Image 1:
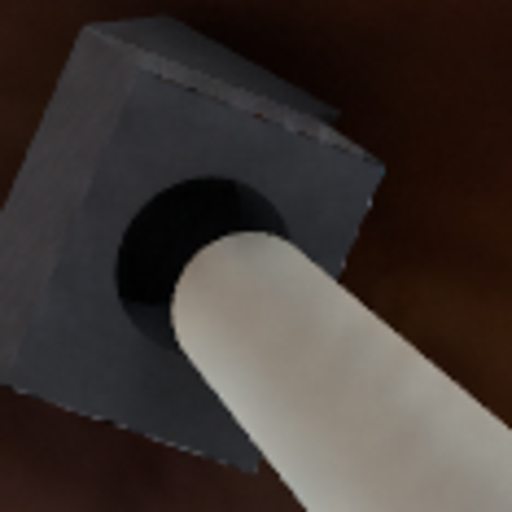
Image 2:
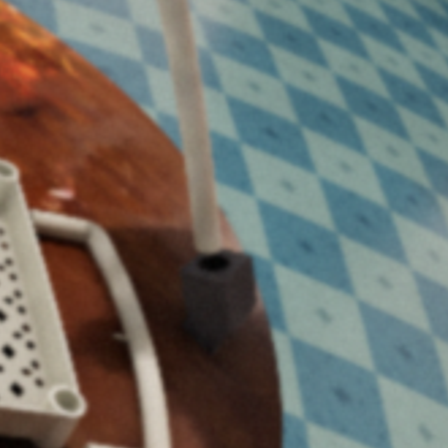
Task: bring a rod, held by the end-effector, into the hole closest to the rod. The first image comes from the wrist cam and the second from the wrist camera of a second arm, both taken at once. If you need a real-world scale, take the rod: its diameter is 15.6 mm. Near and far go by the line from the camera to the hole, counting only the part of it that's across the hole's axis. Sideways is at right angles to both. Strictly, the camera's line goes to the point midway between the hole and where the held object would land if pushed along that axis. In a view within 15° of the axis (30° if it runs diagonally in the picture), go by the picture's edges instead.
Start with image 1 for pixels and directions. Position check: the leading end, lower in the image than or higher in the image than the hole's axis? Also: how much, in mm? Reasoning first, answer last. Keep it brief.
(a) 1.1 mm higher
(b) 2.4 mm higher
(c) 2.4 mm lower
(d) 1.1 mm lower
Leading end at (247, 307), hole at (205, 266)
Gap along the axis ≈ 9.9 mm
Pushed straight in, it lands at (226, 286)
Its miss has a component of 21.9 px down in the image
Scale that way ≈ 9.22 px/mm
Offset = 21.9 / 9.22 = 2.4 mm
=> c

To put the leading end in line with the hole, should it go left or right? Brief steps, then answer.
Leading end at (247, 307), hole at (205, 266)
Gap along the axis ≈ 9.9 mm
Pushed straight in, it lands at (226, 286)
Its miss has a component of 20.6 px right
Scale that way ≈ 9.23 px/mm
Offset = 20.6 / 9.23 = 2.2 mm
=> Left

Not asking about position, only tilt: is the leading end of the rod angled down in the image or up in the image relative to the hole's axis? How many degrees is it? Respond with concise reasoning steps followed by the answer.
Leading end at (247, 307)
50 mm back along its center line: (336, 400)
If it were straight, that would be at (376, 432)
The difference has a component of 35.2 px up in the image
At about 11.06 px/mm, that's 35.2 / 11.06 = 3.2 mm
Its back end leans asin(3.2 / 50) = 4° that way, so its leading end points down in the image
=> Down, 4°

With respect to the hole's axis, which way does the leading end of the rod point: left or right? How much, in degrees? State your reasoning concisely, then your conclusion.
Leading end at (247, 307)
50 mm back along its center line: (336, 400)
If it were straight, that would be at (376, 432)
The difference has a component of 39.4 px left
At about 10.94 px/mm, that's 39.4 / 10.94 = 3.6 mm
Its back end leans asin(3.6 / 50) = 4° that way, so its leading end points right
=> Right, 4°
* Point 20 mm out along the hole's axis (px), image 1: (248, 308)
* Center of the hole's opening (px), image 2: (214, 263)
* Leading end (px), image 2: (208, 246)
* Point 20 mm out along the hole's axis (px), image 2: (209, 233)
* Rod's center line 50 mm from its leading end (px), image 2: (200, 171)
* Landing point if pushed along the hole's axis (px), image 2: (210, 261)
